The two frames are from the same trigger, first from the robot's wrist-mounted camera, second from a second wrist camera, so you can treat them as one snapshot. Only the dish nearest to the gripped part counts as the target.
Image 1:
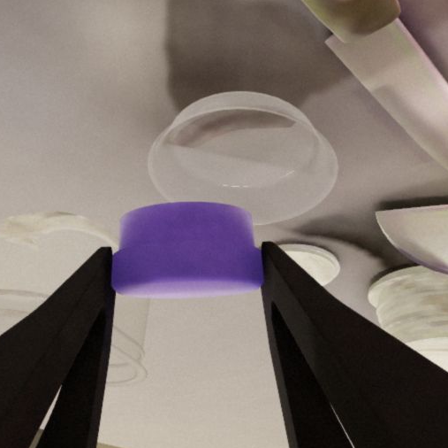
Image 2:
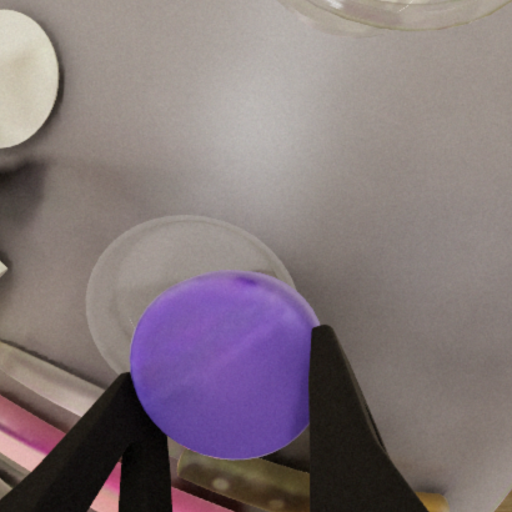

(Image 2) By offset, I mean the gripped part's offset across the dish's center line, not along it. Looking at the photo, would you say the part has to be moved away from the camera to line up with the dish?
Yes
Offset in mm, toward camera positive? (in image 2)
5.8 mm
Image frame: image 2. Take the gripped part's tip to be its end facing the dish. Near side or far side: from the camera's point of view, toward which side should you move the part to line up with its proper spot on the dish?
Far side
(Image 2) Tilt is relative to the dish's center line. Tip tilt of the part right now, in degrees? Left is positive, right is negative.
-15.1°
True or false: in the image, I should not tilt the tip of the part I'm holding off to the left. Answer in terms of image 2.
False
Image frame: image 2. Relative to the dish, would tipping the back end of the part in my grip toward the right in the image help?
Yes
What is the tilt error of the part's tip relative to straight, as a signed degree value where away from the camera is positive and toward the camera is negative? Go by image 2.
+11.1°
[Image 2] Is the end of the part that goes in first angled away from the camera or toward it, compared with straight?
away
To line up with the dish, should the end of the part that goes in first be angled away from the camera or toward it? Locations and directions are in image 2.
toward
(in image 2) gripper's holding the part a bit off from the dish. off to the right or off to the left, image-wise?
to the right
